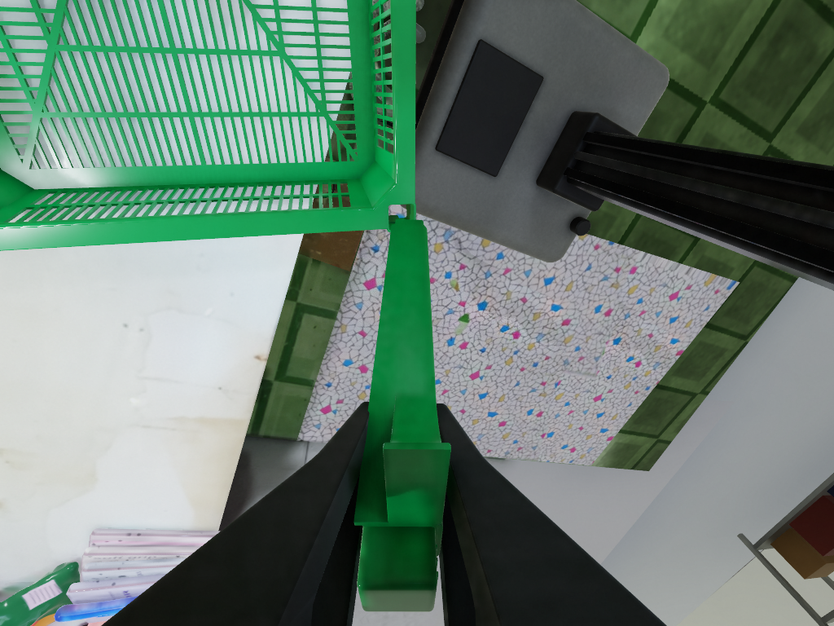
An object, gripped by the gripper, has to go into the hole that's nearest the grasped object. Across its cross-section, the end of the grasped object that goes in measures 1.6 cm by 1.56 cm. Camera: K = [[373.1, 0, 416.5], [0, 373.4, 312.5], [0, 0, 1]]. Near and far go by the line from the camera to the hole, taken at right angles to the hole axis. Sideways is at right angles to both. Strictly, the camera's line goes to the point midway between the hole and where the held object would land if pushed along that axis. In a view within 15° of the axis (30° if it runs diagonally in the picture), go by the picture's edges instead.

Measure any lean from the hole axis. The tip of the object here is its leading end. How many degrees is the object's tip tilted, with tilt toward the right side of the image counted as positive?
13°
